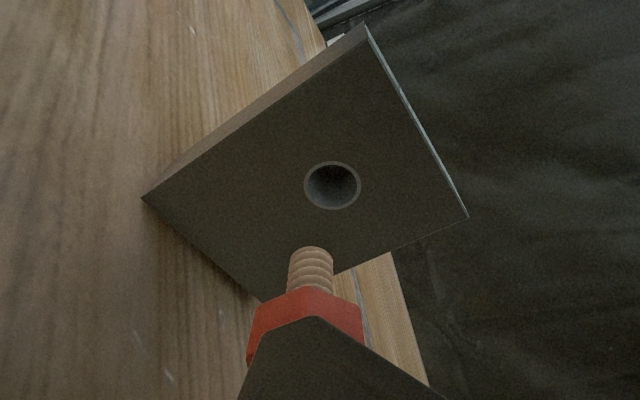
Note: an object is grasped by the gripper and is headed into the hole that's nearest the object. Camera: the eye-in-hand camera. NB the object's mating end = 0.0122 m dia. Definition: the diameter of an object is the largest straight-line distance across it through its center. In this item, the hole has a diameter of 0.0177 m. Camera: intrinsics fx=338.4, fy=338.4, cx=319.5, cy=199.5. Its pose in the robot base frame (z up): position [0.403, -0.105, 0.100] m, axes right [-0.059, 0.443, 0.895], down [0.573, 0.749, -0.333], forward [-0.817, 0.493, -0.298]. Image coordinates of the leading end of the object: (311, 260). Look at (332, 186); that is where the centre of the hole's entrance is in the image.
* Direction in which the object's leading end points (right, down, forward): [0.01, -0.53, 0.85]
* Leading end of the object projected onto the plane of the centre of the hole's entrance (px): (318, 194)
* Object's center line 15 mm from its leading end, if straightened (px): (306, 304)
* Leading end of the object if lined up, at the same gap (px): (328, 251)
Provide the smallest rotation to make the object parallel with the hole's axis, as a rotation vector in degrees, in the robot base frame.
[0, 4, 1]
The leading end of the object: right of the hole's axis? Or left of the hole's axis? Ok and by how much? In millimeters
Left, 5 mm
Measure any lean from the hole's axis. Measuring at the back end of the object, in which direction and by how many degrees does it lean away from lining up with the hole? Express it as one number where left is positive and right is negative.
-3°
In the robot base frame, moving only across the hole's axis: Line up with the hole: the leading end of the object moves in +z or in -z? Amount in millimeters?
+z, 6 mm
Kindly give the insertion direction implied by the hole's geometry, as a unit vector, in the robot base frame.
[-1.00, 0.00, 0.00]
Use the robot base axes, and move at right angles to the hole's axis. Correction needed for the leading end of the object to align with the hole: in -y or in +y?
-y
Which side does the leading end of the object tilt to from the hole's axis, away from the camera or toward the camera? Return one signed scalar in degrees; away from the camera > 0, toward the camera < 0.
3
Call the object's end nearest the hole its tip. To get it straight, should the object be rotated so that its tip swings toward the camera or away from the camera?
Toward the camera
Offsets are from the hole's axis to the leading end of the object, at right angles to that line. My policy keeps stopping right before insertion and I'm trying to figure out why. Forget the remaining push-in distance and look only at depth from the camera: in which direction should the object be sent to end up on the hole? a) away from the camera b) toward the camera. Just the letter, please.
b
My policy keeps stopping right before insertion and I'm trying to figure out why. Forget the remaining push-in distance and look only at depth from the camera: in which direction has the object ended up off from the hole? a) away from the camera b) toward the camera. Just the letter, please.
a
